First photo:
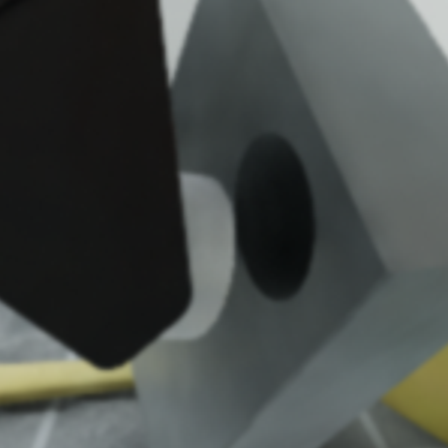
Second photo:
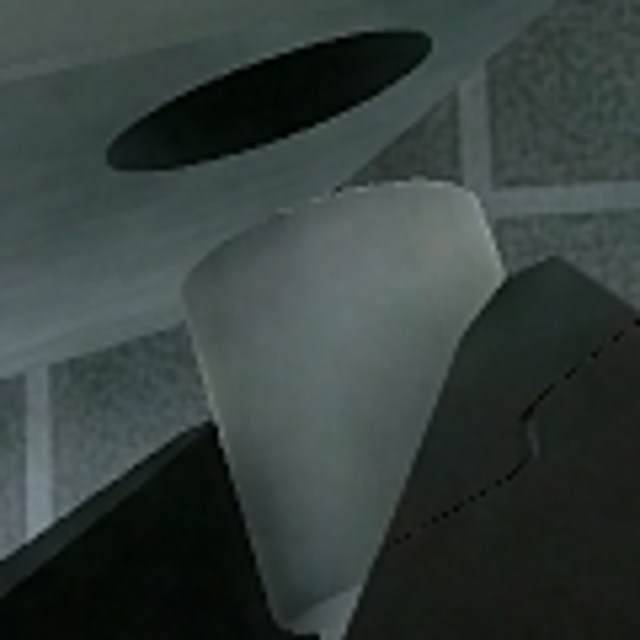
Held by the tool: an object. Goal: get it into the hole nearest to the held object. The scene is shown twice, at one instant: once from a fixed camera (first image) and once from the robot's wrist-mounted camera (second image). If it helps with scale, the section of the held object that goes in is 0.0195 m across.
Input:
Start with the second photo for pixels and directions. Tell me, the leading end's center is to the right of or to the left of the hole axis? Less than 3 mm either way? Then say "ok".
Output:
ok
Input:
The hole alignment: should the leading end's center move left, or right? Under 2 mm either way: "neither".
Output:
neither
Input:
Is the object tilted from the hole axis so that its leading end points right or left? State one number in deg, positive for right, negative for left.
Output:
3
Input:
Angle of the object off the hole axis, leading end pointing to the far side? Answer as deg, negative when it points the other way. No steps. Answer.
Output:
10
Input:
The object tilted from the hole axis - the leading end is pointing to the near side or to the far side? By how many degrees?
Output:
10° to the far side
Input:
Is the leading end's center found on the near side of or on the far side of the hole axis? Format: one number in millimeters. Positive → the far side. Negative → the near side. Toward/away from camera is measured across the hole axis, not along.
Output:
4.5
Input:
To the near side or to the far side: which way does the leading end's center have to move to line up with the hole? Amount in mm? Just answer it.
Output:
4.5 mm to the near side
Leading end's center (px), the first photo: (197, 256)
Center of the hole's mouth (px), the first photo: (270, 216)
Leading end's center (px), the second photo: (330, 250)
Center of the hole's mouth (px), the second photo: (270, 104)
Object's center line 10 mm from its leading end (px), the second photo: (377, 401)
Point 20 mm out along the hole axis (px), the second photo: (387, 417)
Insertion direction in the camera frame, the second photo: [-0.36, -0.91, 0.19]
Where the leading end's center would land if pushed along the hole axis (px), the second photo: (281, 118)
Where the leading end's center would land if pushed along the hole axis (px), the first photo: (264, 249)
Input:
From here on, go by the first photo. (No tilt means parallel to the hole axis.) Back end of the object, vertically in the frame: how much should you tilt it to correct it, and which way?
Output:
10°, down
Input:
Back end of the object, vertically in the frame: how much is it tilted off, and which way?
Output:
10°, up
